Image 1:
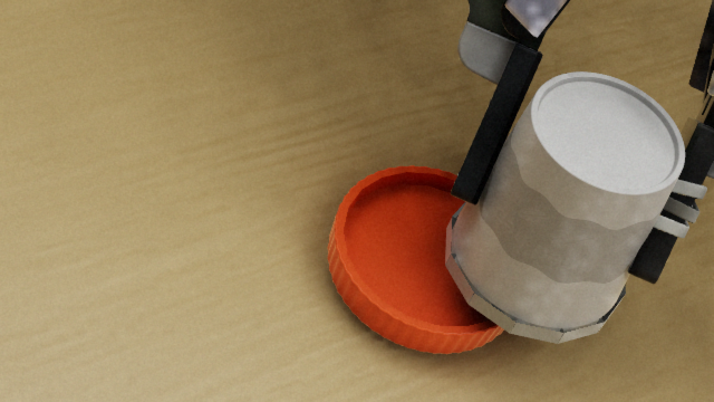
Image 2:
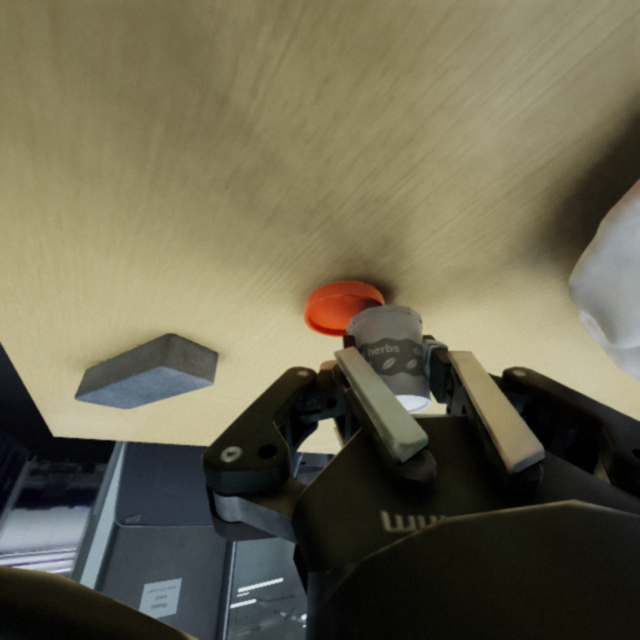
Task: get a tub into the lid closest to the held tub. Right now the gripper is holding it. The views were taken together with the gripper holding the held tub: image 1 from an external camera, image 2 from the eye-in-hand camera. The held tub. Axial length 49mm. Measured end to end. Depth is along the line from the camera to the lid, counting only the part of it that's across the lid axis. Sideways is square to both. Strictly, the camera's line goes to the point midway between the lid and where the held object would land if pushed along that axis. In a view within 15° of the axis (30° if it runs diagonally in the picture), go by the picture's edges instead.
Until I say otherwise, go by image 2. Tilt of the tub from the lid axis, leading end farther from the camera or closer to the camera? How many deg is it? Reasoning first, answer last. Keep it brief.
Leading end at (383, 326)
30 mm back along its center line: (390, 371)
If it were straight, that would be at (390, 372)
The difference has a component of 0.5 px closer to the camera
At about 0.64 px/mm, that's 0.5 / 0.64 = 0.8 mm
Its rear end leans asin(0.8 / 30) = 2° that way, so its leading end points farther from the camera
So: Farther, 2°

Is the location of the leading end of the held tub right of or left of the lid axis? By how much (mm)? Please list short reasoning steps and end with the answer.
Leading end at (383, 326), lid at (344, 318)
Gap along the axis ≈ 7.4 mm
Pushed straight in, it lands at (381, 315)
Its miss has a component of 36.9 px right
Scale that way ≈ 1.61 px/mm
Offset = 36.9 / 1.61 = 22.9 mm
So: Right, 22.9 mm
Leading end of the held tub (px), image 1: (532, 266)
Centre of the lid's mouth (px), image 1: (435, 246)
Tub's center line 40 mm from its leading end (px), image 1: (593, 158)
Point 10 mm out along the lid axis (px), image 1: (448, 222)
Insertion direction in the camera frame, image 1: [-0.27, 0.61, 0.75]
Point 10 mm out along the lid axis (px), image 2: (346, 331)
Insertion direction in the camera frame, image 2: [-0.02, -0.85, 0.52]
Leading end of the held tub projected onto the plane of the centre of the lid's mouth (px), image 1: (522, 283)
